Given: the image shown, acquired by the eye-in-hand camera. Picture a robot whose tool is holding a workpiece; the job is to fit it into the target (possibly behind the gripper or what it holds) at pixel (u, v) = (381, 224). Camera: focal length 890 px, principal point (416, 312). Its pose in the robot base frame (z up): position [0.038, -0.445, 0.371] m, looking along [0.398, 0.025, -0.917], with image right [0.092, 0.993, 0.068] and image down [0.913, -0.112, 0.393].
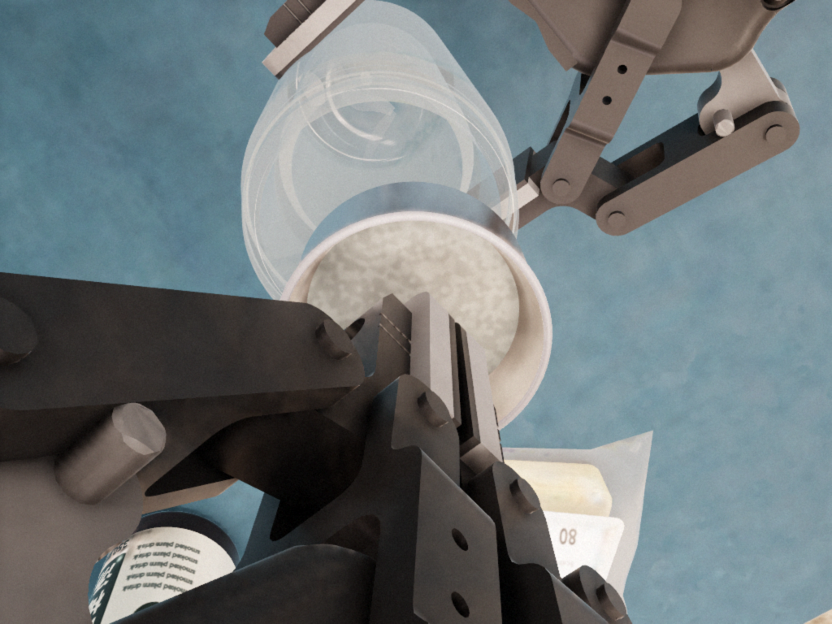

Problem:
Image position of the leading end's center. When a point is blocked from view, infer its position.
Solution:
(412, 292)
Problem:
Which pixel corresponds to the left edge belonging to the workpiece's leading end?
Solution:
(298, 305)
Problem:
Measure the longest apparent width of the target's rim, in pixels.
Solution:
244 px
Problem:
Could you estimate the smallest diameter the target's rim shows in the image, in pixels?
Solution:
231 px
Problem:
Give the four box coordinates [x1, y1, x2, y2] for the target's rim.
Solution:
[258, 102, 502, 334]
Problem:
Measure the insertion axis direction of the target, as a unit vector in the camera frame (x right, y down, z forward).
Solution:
[-0.07, -0.39, 0.92]
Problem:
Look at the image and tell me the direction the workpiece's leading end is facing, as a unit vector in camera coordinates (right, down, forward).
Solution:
[-0.01, -0.45, 0.89]
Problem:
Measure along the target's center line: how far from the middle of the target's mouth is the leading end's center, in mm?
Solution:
20.6 mm
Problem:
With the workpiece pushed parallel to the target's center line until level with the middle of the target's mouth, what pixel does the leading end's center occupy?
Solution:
(406, 258)
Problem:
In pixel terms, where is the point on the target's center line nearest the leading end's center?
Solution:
(384, 255)
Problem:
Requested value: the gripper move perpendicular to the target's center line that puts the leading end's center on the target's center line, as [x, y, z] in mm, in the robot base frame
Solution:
[-8.6, -4.9, 0.0]
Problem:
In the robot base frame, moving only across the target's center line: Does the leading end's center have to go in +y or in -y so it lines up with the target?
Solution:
-y
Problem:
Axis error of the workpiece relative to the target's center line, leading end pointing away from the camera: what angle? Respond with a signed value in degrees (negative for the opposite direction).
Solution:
-3
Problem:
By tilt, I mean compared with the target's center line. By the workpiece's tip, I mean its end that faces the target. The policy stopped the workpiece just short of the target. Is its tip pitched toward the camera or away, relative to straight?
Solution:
Its tip is pitched toward the camera.
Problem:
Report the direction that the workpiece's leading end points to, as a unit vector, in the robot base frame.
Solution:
[-0.06, 0.06, -1.00]
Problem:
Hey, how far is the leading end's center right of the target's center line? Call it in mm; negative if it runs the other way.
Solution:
+4.6
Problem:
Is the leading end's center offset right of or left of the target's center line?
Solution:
right
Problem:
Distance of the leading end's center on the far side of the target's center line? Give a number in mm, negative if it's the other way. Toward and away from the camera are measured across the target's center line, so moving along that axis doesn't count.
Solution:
+8.7
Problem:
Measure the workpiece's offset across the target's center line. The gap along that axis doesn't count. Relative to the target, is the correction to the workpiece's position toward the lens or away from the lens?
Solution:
Toward the lens
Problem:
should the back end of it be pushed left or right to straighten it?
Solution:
right
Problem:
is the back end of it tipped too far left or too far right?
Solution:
left
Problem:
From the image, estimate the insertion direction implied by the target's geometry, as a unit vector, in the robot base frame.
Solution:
[0.00, 0.00, -1.00]
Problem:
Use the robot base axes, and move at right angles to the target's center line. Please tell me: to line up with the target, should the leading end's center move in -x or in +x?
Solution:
-x
